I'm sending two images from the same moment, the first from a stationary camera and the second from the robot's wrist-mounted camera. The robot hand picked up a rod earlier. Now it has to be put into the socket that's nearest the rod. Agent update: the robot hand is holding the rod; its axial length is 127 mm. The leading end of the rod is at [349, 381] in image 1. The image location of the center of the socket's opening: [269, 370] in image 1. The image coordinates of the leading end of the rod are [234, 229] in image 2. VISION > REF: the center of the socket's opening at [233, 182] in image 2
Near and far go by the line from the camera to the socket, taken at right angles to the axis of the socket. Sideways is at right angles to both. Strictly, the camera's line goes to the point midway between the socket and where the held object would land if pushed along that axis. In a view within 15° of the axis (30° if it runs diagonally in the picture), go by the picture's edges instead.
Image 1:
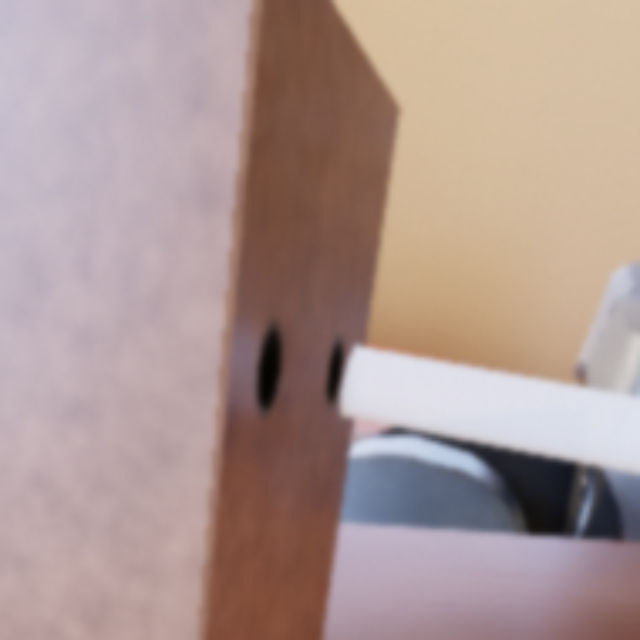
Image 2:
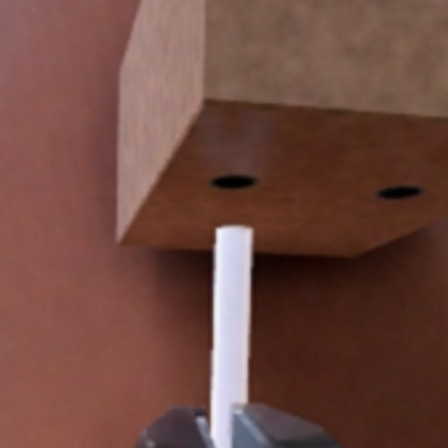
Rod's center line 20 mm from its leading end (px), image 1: [599, 428]
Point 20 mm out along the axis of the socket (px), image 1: [515, 397]
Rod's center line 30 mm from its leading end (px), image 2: [229, 433]
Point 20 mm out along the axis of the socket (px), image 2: [231, 320]
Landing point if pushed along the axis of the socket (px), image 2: [235, 183]
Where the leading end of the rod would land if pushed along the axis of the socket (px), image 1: [270, 372]

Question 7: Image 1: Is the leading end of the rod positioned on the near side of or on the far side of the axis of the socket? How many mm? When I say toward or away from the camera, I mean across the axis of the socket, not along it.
Far side, 0.2 mm

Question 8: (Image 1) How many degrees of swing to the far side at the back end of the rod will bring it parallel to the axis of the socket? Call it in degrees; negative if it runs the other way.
-0.9

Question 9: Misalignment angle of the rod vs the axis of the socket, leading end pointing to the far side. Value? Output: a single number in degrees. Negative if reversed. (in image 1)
-0.9

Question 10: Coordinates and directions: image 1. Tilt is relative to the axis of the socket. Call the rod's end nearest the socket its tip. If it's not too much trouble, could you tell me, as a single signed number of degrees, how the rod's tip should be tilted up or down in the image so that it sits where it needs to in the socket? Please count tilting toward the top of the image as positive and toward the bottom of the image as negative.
-3.9°
